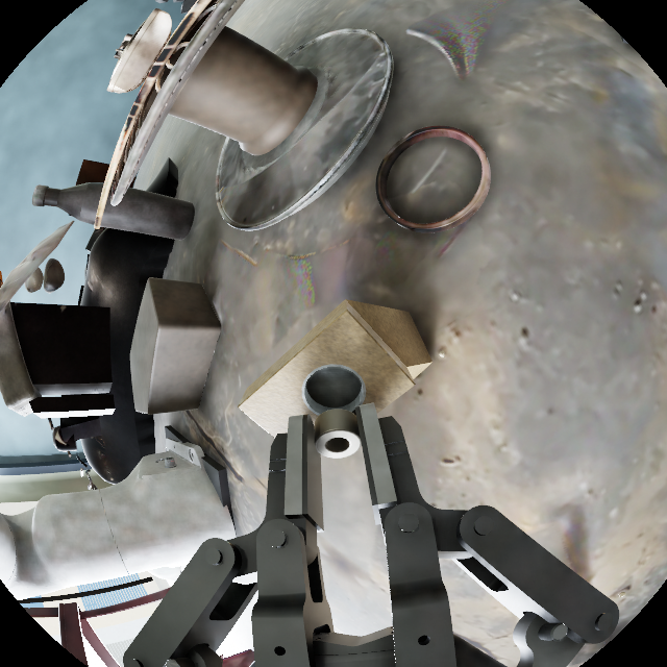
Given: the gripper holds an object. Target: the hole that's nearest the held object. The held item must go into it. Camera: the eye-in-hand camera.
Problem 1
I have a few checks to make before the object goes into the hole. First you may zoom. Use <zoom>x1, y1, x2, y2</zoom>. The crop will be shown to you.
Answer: <zoom>270, 340, 430, 500</zoom>
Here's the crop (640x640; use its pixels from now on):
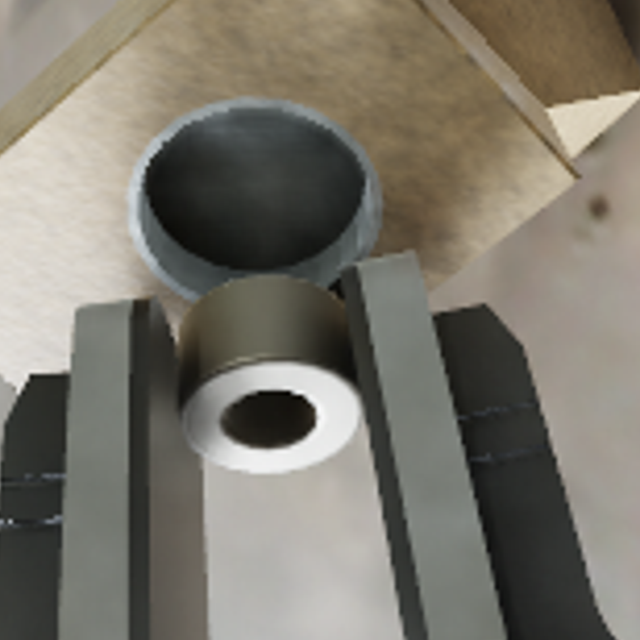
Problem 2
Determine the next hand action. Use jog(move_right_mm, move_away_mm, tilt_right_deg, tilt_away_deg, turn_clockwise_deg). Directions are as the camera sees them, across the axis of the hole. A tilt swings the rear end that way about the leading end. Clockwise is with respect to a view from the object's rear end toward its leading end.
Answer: jog(-1.0, -12.0, -3, -10, 0)
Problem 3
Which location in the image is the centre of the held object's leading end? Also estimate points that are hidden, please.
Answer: (265, 334)
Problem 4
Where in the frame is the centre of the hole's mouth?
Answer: (254, 212)
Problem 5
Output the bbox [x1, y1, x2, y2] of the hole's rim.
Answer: [137, 107, 372, 307]
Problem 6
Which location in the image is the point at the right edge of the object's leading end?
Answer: (354, 330)
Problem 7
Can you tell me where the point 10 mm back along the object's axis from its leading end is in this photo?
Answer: (271, 415)
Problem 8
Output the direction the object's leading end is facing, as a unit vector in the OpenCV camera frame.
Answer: [-0.05, -0.49, 0.87]
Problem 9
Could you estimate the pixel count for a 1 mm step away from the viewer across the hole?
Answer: 9.2
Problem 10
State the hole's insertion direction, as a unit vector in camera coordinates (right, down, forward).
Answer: [0.00, -0.33, 0.94]
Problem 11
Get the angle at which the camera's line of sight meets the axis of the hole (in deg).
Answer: 31.1°
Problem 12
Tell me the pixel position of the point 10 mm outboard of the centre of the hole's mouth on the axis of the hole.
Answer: (254, 273)
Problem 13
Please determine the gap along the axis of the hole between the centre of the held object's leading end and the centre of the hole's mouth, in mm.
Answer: 2.9 mm
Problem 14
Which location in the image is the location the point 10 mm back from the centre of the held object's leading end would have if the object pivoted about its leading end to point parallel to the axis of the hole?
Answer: (266, 401)
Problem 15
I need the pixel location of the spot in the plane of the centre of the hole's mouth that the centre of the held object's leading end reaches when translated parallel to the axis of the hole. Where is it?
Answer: (265, 316)
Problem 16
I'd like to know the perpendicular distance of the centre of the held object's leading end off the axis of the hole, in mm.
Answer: 12.0 mm
